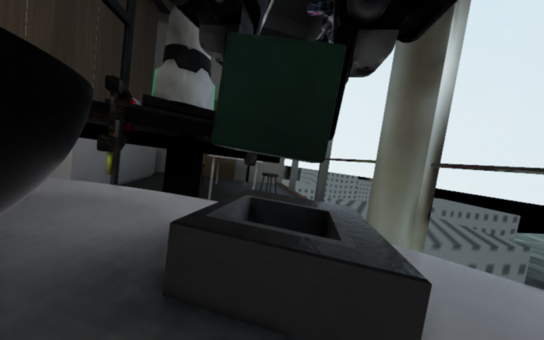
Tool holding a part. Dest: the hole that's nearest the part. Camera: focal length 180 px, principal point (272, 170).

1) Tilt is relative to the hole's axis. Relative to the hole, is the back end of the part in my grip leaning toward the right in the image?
Yes
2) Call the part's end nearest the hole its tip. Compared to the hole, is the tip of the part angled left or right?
Left.
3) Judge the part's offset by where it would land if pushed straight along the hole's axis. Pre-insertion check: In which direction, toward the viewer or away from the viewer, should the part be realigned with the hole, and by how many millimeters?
Away from the viewer, 6 mm
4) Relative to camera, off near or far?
Near
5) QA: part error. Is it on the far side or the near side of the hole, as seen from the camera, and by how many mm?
Near side, 6 mm
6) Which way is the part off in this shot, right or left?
It's off to the left.
